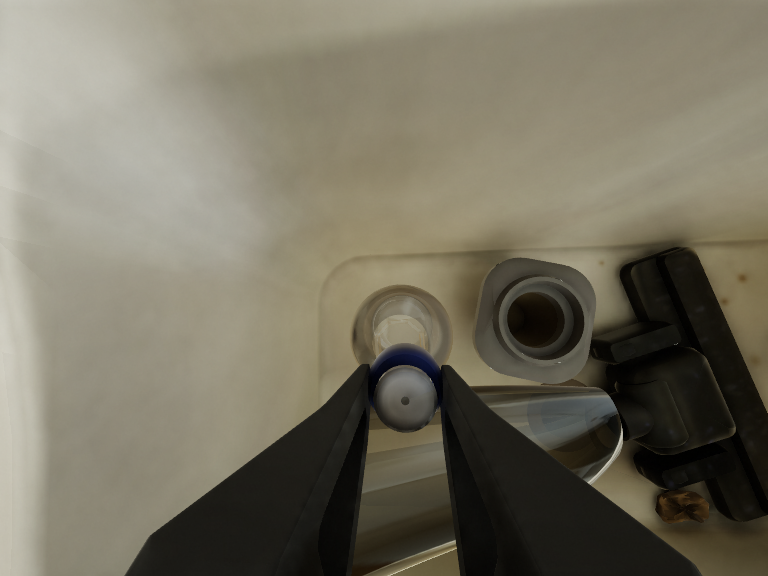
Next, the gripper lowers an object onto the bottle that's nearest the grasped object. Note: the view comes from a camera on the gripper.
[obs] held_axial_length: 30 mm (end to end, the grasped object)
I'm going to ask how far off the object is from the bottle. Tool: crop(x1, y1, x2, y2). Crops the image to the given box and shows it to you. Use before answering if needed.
crop(330, 300, 510, 480)
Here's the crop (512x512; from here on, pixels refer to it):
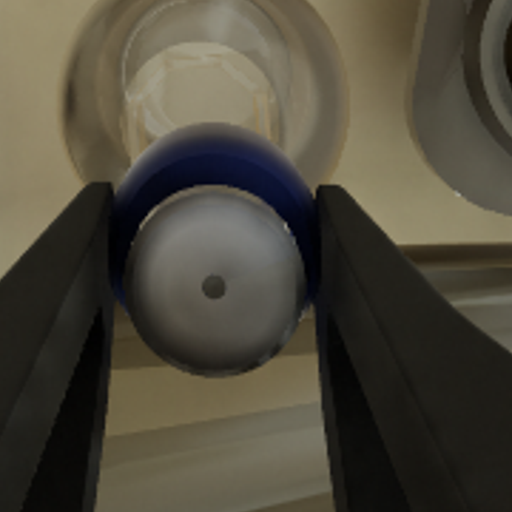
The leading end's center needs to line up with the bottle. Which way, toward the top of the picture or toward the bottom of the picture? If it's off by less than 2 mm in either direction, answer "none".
up
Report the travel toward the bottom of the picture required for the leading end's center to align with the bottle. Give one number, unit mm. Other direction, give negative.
-11.6
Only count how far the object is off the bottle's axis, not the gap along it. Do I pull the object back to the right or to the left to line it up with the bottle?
left
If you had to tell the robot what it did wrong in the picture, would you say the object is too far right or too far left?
I'd say it's too far right.
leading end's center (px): [213, 222]
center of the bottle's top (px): [199, 129]
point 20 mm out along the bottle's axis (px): [197, 147]
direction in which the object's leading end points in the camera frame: [0.07, 0.07, 1.00]
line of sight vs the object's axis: 12°
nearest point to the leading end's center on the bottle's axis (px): [198, 133]
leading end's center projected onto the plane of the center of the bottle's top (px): [213, 214]
